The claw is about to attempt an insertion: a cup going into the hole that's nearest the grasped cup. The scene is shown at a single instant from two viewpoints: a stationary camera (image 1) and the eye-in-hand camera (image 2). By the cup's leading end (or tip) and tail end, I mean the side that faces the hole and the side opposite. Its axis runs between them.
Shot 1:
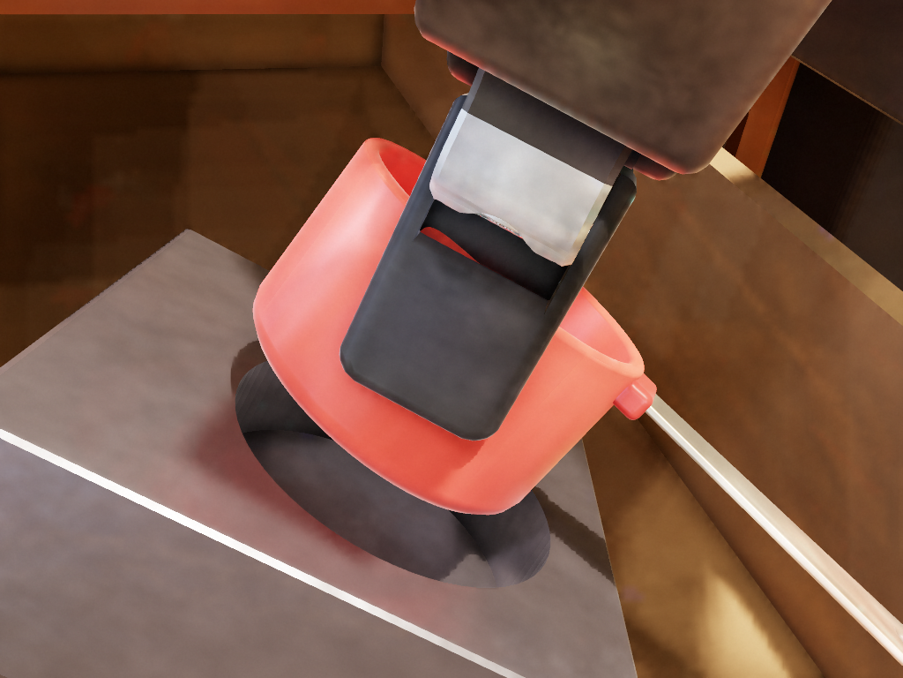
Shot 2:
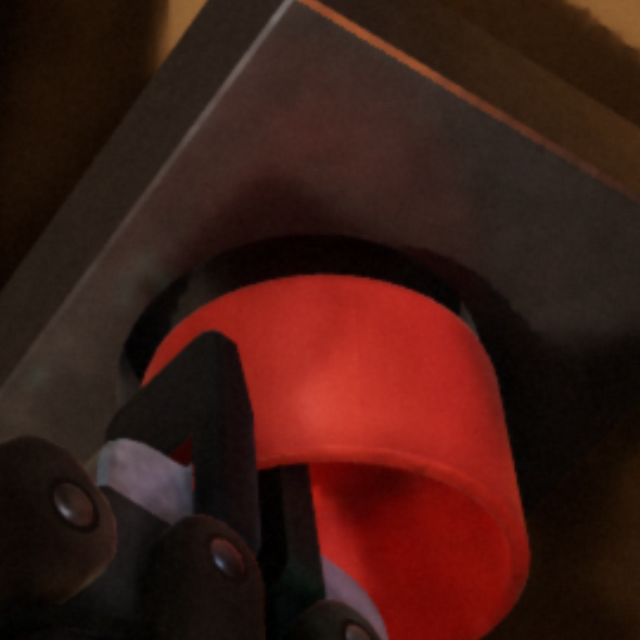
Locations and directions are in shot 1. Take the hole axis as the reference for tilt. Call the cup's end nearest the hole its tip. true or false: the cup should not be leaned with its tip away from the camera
false
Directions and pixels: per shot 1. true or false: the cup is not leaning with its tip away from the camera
true
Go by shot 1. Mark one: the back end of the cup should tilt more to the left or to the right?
left
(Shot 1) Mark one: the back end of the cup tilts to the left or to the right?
right
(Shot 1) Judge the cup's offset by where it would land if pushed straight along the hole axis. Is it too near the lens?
Yes
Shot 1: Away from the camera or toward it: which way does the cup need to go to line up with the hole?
away
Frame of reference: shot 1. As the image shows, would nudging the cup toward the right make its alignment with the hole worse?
No
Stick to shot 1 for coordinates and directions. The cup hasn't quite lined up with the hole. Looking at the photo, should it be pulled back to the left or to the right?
It should be pulled back to the right.
